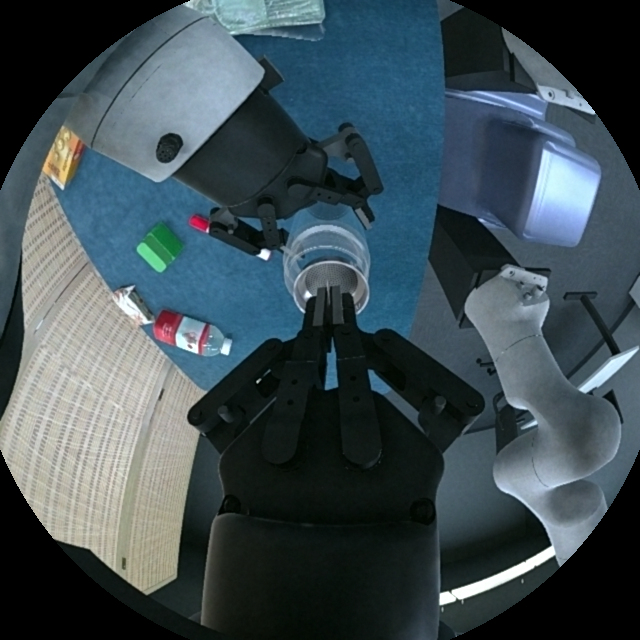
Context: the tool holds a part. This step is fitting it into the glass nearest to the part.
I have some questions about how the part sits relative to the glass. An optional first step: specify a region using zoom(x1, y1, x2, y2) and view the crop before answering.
zoom(260, 190, 410, 340)
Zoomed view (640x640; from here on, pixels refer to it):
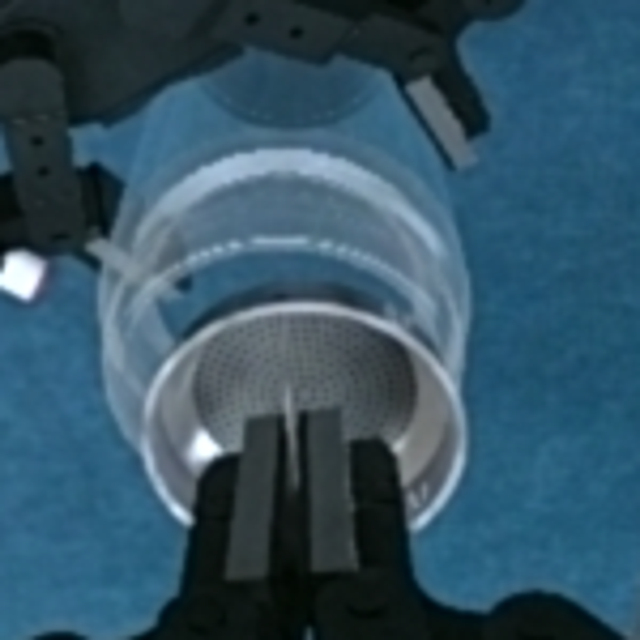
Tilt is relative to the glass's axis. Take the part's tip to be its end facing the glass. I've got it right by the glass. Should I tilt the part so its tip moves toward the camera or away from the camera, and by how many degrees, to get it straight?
Tip toward the camera, 6°
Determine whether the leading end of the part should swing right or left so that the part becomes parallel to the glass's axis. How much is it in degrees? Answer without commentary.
Left, 1°
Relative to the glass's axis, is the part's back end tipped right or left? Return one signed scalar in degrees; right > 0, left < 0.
-1
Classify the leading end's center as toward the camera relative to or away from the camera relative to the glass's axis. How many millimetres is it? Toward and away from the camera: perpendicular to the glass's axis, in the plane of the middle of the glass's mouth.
Toward, 2.3 mm
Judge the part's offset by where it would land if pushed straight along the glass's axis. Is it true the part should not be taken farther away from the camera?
No
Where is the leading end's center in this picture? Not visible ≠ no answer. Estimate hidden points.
[304, 394]
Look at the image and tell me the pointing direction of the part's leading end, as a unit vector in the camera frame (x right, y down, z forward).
[0.05, -0.68, 0.73]
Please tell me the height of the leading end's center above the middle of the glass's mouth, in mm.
4.1 mm
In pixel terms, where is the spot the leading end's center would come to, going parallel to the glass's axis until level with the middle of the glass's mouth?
[304, 379]
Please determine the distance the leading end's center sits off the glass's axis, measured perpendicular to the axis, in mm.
4.5 mm
